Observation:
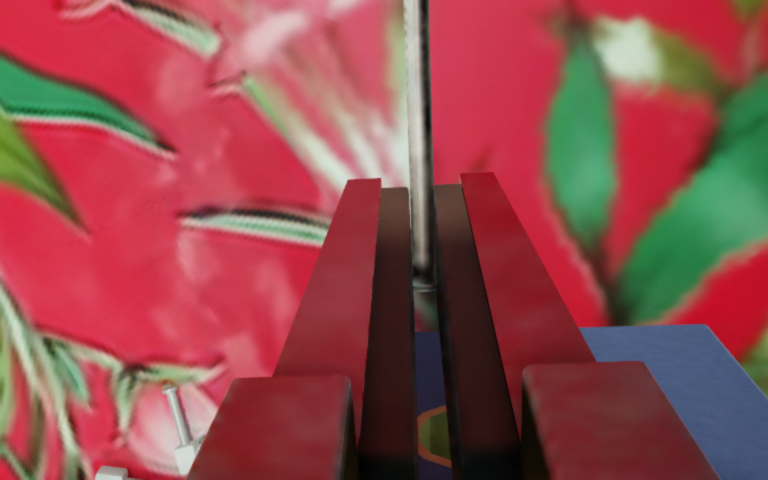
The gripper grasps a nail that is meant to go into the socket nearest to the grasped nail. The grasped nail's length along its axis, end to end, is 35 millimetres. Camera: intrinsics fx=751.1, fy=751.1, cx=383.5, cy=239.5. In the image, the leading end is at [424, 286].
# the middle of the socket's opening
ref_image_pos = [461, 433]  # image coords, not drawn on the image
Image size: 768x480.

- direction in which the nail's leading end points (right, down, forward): [0.04, 0.97, 0.24]
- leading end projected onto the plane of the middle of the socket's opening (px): [428, 426]
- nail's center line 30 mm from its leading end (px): [416, 8]
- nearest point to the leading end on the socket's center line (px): [459, 290]
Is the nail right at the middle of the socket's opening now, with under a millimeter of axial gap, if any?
no
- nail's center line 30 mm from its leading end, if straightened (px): [417, 8]
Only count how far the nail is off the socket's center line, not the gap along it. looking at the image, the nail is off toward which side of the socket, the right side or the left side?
the left side
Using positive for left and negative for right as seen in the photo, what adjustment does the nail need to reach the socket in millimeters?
-3.9 mm
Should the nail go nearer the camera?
Yes
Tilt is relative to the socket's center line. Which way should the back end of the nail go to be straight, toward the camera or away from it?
Toward the camera, by 7°.
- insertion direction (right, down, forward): [0.04, 0.94, 0.35]
